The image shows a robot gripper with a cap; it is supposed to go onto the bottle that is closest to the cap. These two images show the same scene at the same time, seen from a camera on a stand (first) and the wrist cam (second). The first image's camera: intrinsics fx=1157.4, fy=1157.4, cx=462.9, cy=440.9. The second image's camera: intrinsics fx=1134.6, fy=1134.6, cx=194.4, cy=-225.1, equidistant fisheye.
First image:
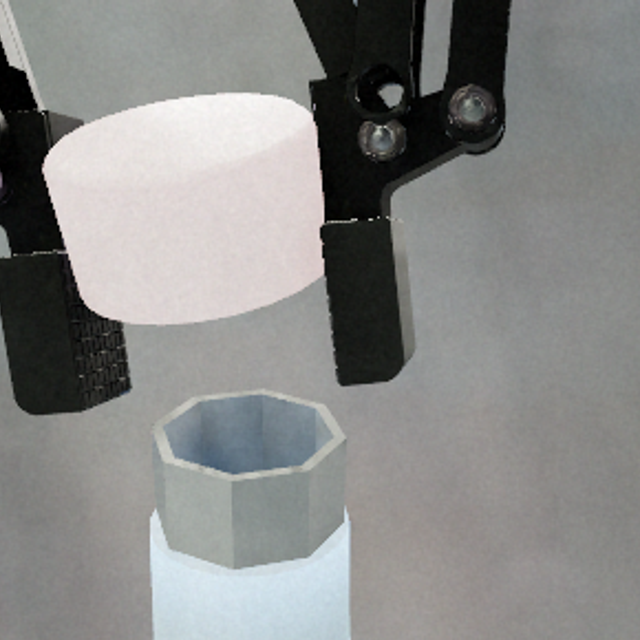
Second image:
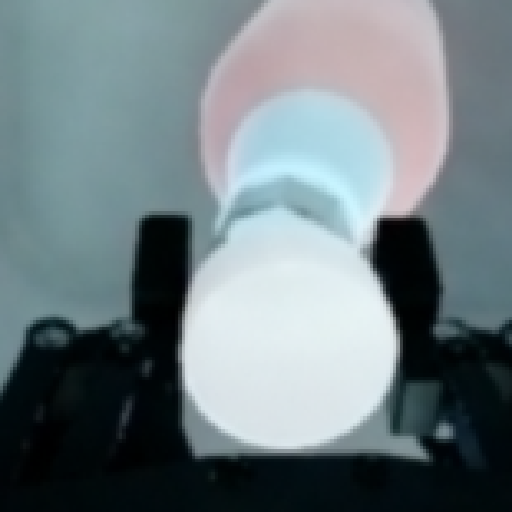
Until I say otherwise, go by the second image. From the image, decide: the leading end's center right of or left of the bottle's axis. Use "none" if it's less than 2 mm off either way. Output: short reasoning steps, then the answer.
Leading end at (284, 316), bottle at (276, 266)
Gap along the axis ≈ 22.2 mm
Pushed straight on, it lands at (300, 263)
Its miss has a component of 21.5 px right
Scale that way ≈ 5.94 px/mm
Offset = 21.5 / 5.94 = 3.6 mm
So: right
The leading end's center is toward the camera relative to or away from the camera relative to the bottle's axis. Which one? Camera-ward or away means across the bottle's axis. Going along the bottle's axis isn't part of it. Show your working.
The second image: leading end at (284, 316), bottle at (276, 266)
The first image: leading end at (210, 266), bottle at (249, 431)
Let g be the gap along the axis, d the offset away from the second image's camera, and s the offset to the right in the second image
s ≈ 3.6 mm
In the second image it looks 7.0 mm out along the axis: 0.39 g + 0.92 d - 0.02 s = 7.0
In the first image it looks 19.5 mm out along the axis: 0.88 g + 0.43 d + 0.19 s = 19.5
Solving: g = 22.2 mm, d = -1.7 mm
So: toward
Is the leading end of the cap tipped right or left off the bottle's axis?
left
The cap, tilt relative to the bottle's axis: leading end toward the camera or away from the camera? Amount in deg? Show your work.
Leading end at (284, 316)
10 mm back along its center line: (288, 341)
If it were straight, that would be at (275, 344)
The difference has a component of 6.6 px toward the camera
At about 6.16 px/mm, that's 6.6 / 6.16 = 1.1 mm
Its tail end leans asin(1.1 / 10) = 6° that way, so its leading end points away from the camera
So: away, 6 degrees
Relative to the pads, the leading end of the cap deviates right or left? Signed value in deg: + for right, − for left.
0
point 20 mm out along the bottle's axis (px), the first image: (245, 283)
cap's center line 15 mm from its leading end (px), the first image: (180, 141)
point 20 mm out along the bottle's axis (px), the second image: (260, 313)
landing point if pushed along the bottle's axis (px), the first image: (216, 432)
